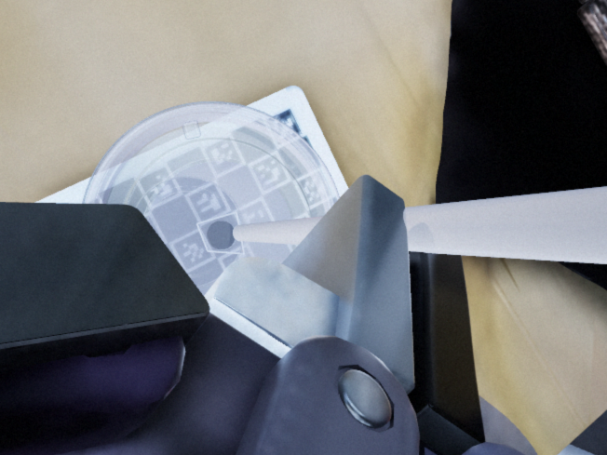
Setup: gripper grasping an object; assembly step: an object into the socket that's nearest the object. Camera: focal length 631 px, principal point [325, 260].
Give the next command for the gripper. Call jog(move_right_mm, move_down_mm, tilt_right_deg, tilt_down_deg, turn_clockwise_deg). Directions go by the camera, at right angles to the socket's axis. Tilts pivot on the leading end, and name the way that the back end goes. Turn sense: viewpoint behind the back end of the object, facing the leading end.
jog(-2.7, 0.6, 0, 0, 0)
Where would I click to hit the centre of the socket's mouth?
[225, 234]
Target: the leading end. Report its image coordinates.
[241, 232]
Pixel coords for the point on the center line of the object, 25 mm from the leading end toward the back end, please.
[253, 232]
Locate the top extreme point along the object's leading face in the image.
[241, 224]
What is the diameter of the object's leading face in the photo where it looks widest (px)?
17
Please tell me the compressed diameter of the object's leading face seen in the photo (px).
17
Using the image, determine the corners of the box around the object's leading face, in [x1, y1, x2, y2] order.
[232, 224, 249, 241]
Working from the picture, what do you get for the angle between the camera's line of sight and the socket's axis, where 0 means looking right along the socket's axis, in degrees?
8
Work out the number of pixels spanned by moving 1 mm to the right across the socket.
2.6
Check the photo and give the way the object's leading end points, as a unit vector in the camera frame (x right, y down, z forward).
[-0.28, -0.04, 0.96]
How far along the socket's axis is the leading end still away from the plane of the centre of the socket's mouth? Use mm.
Hard to tell from nearly end-on: roughly 10 to 35 mm. A side view would help.
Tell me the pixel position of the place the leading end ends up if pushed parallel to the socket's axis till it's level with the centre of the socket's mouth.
[232, 232]
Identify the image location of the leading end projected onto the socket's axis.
[233, 234]
